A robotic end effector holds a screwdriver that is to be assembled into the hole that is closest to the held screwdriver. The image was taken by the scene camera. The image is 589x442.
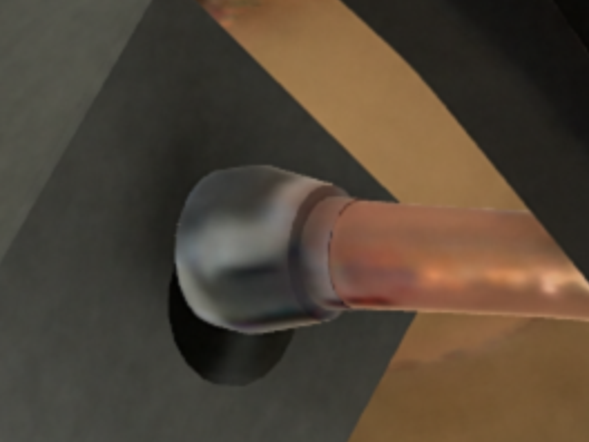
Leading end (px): (202, 246)
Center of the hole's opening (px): (234, 300)
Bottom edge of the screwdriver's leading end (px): (199, 318)
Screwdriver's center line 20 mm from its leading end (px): (405, 257)
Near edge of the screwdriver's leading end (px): (160, 244)
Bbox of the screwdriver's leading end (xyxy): [160, 175, 244, 317]
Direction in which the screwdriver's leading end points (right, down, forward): [-0.86, -0.05, 0.50]
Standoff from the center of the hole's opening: 4 mm
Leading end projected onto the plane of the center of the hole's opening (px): (174, 245)
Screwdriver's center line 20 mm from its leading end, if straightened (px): (365, 253)

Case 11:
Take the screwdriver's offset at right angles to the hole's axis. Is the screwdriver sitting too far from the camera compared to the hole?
No

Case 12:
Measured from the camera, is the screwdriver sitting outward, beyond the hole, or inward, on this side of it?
Inward

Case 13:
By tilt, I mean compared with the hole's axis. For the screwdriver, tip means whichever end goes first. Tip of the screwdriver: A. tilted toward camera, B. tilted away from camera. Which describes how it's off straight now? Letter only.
A

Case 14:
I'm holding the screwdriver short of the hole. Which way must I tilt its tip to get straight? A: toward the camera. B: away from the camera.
B
